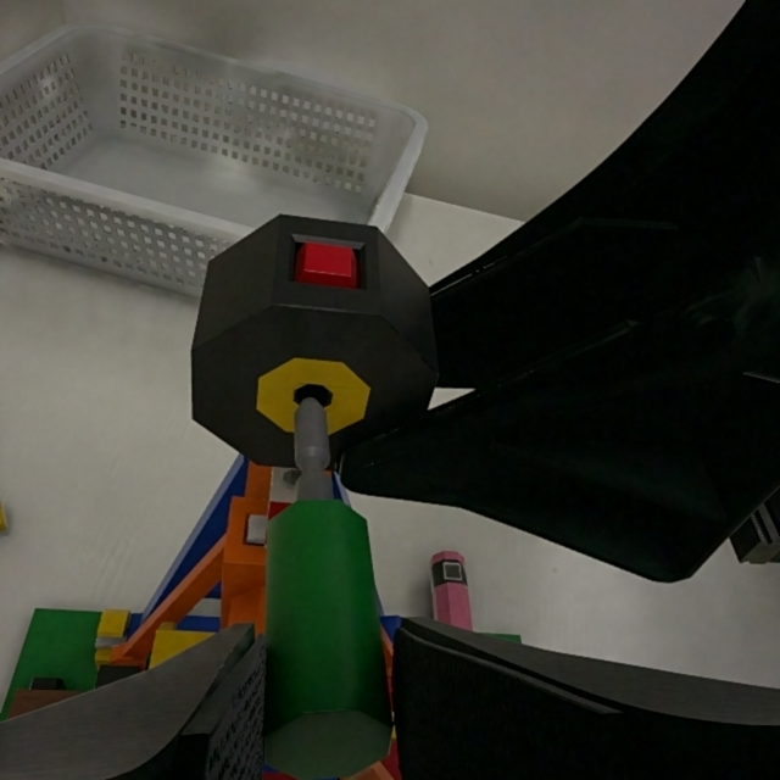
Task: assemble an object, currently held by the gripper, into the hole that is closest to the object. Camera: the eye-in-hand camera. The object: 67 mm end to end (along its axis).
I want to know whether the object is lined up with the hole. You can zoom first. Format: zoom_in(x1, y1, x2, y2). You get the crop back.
zoom_in(140, 240, 460, 560)
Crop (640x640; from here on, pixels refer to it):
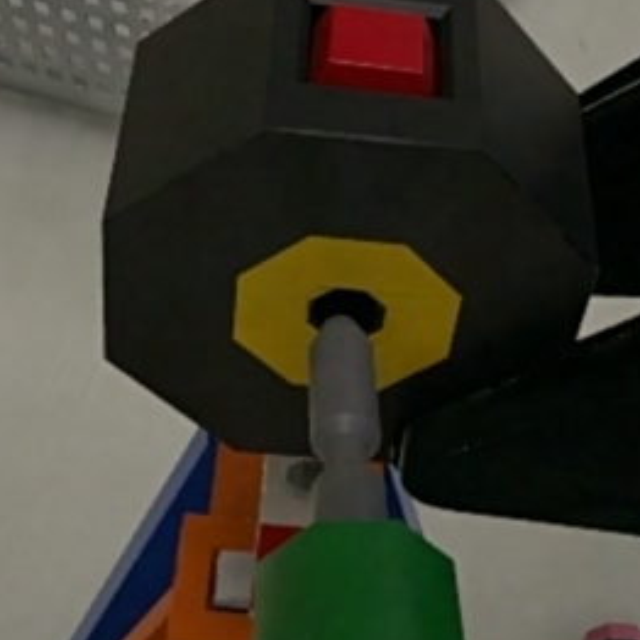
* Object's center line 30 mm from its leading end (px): (352, 557)
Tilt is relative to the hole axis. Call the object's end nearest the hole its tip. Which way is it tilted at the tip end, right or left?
left
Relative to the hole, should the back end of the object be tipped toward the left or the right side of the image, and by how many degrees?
Toward the left side, 3 degrees
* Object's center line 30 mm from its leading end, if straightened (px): (330, 603)
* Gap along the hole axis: 7 mm
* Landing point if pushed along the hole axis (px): (341, 271)
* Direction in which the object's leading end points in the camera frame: [-0.12, -0.59, 0.80]
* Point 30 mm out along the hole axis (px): (339, 571)
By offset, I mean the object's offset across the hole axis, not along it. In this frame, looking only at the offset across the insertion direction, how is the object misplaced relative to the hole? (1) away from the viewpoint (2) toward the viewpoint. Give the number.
2
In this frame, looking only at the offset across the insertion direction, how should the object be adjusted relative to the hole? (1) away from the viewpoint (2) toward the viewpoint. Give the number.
1
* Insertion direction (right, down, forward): [-0.05, -0.73, 0.68]
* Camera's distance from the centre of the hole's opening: 15.1 cm
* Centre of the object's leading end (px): (339, 326)
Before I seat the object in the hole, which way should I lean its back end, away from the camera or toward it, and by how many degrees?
Away from the camera, by 11 degrees.
